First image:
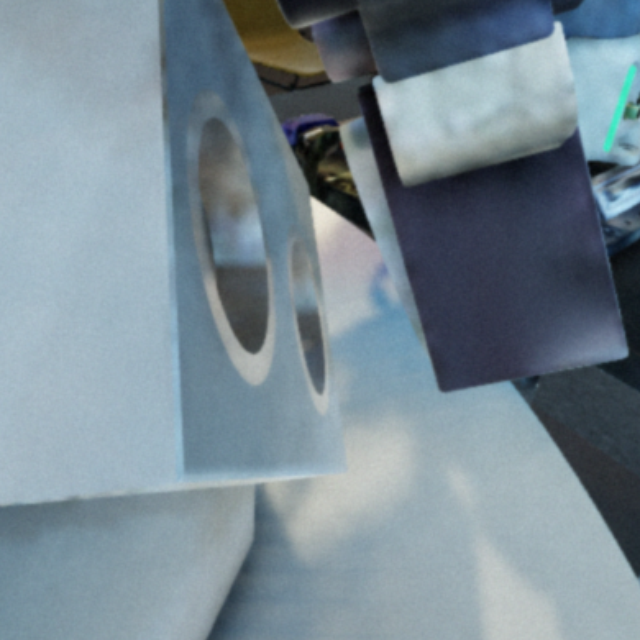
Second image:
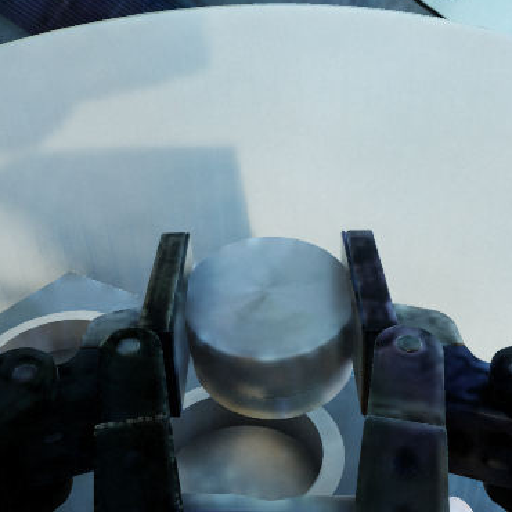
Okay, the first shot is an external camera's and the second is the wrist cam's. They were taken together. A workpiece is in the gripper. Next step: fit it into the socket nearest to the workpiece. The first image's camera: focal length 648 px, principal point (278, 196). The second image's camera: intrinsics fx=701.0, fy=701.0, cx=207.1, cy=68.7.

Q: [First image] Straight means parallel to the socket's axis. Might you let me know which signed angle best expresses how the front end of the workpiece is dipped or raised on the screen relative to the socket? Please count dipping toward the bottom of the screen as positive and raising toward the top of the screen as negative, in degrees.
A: +11°
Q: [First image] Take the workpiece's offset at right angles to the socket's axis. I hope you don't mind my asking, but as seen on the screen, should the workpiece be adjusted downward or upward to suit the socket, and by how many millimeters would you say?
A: Upward, 5.5 mm
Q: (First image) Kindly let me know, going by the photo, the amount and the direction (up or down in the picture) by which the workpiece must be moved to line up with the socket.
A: Up, 5.5 mm
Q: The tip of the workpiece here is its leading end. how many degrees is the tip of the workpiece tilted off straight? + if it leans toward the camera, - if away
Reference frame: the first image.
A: -3°
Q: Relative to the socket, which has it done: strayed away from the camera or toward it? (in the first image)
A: toward
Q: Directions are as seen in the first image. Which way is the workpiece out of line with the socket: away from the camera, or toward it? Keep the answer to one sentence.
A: It is out of line toward the camera.
